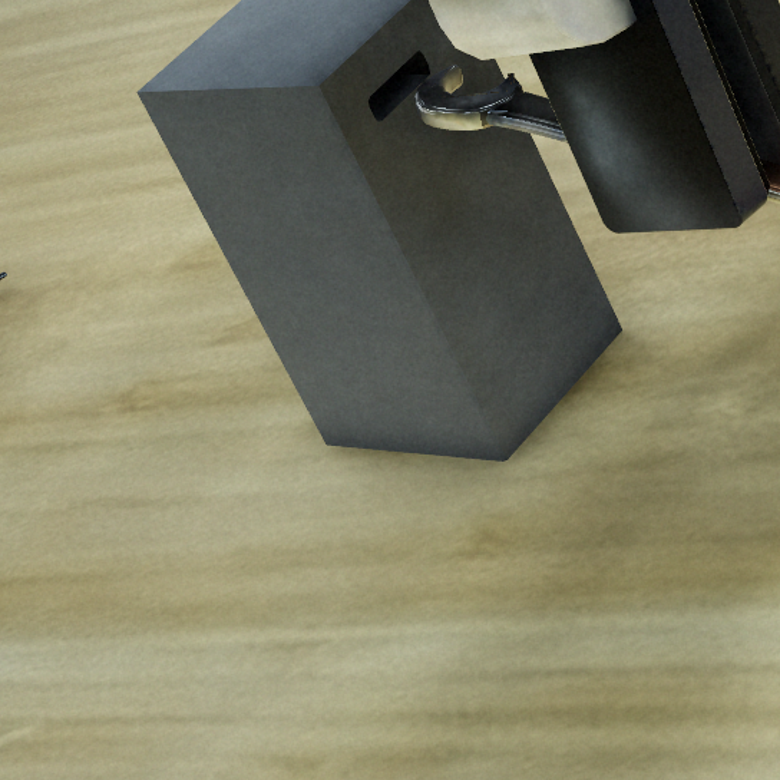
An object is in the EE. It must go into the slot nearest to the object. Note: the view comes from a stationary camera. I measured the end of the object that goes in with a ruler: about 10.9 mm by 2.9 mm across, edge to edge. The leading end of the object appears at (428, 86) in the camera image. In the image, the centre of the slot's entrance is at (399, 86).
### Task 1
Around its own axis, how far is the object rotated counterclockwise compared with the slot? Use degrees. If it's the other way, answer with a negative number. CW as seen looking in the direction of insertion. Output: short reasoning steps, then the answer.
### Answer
Across its leading end, its midline runs from (425, 76) to (430, 96)
Matched to the slot, that would run from (425, 76) to (431, 96)
So it's rolled about 2° clockwise
Final answer: -2
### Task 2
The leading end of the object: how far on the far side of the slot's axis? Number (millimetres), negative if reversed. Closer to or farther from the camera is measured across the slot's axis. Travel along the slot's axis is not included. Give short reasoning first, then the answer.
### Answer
Leading end at (428, 86), slot at (399, 86)
Gap along the axis ≈ 5.0 mm
Pushed straight in, it lands at (399, 87)
Its miss has a component of 0.2 px towards the camera
Scale that way ≈ 5.73 px/mm
Offset = 0.2 / 5.73 = 0.0 mm
Final answer: 0.0
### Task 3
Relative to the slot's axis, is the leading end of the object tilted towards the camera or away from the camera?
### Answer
towards
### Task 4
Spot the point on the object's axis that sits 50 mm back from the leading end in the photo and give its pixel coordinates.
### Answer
(761, 178)
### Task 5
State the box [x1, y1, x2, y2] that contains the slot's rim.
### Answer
[368, 50, 430, 121]
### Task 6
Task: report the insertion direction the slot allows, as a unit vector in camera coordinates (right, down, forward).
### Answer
[-0.72, -0.01, 0.70]
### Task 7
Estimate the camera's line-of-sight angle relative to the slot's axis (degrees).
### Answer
45 degrees
